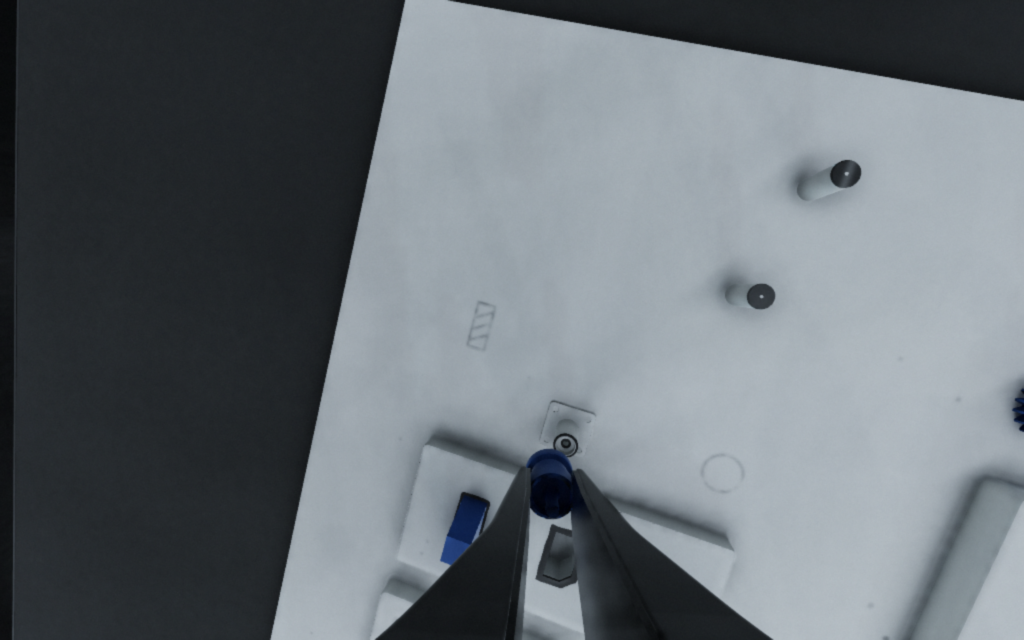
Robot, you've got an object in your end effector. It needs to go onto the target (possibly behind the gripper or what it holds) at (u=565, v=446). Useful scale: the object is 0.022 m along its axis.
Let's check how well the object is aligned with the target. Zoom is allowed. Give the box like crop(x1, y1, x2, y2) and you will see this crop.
crop(500, 410, 630, 540)
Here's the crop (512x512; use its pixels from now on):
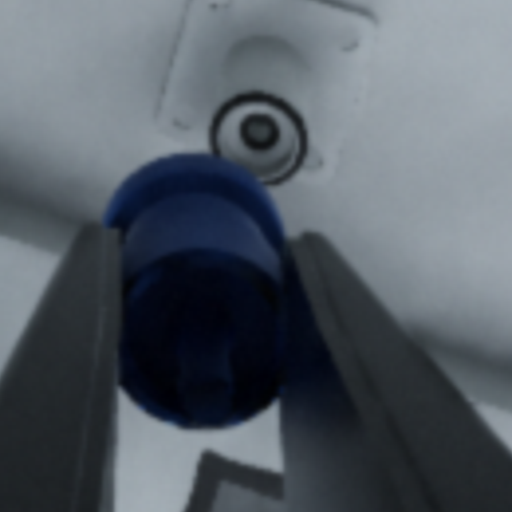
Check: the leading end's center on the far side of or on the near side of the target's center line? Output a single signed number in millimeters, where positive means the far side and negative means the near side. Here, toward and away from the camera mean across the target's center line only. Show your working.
Leading end at (192, 238), target at (258, 142)
Gap along the axis ≈ 14.4 mm
Pushed straight on, it lands at (206, 162)
Its miss has a component of 29.3 px to the far side
Scale that way ≈ 11.21 px/mm
Offset = 29.3 / 11.21 = 2.6 mm
Answer: 2.6
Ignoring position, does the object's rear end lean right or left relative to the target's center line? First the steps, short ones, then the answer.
Leading end at (192, 238)
20 mm back along its center line: (206, 387)
If it were straight, that would be at (167, 379)
The difference has a component of 40.3 px right
At about 15.71 px/mm, that's 40.3 / 15.71 = 2.6 mm
Its rear end leans asin(2.6 / 20) = 7° that way, so its leading end points left
Answer: Right
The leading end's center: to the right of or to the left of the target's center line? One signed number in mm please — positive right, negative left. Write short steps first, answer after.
Leading end at (192, 238), target at (258, 142)
Gap along the axis ≈ 14.4 mm
Pushed straight on, it lands at (206, 162)
Its miss has a component of 49.0 px left
Scale that way ≈ 11.82 px/mm
Offset = 49.0 / 11.82 = 4.1 mm
Answer: -4.1
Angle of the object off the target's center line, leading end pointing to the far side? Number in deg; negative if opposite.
0
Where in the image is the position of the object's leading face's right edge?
(284, 251)
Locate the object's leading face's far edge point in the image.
(180, 325)
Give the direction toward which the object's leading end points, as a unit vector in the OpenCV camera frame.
[0.05, -0.11, 0.99]
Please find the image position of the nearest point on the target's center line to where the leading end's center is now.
(250, 216)
